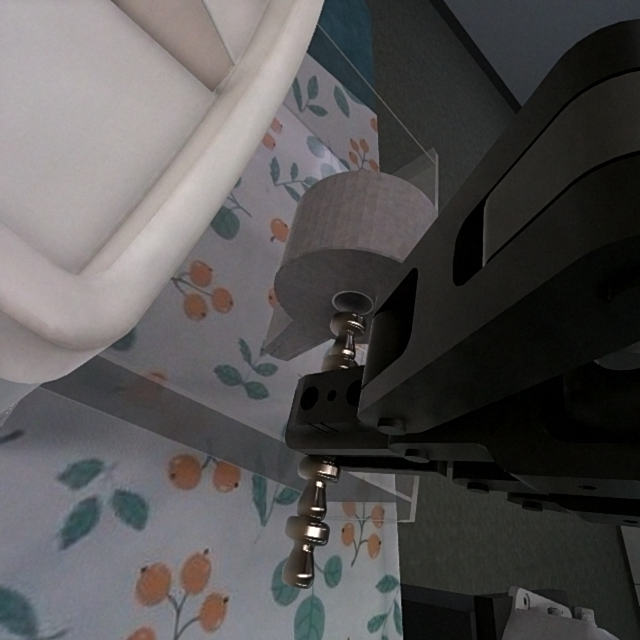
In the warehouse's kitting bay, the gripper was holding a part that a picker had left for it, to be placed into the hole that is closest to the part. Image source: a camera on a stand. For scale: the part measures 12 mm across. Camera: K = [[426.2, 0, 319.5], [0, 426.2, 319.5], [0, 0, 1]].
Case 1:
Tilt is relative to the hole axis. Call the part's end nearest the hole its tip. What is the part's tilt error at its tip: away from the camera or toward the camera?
The tip is off by 4° toward the camera.

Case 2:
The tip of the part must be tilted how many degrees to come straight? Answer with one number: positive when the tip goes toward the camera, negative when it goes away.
-4°
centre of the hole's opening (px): (352, 303)
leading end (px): (349, 318)
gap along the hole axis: 3.2 mm
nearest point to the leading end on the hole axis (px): (351, 311)

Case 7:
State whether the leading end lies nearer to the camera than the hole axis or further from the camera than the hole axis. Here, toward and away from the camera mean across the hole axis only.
further

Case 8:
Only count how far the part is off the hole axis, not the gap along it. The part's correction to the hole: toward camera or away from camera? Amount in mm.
Toward camera, 4.2 mm.
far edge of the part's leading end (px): (348, 326)
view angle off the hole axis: 55°
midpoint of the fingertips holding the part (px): (336, 423)
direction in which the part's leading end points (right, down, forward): [0.21, -0.86, 0.46]

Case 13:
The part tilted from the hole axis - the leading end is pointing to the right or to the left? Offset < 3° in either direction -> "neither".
neither

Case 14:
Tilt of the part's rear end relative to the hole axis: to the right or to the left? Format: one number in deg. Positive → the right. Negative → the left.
-1
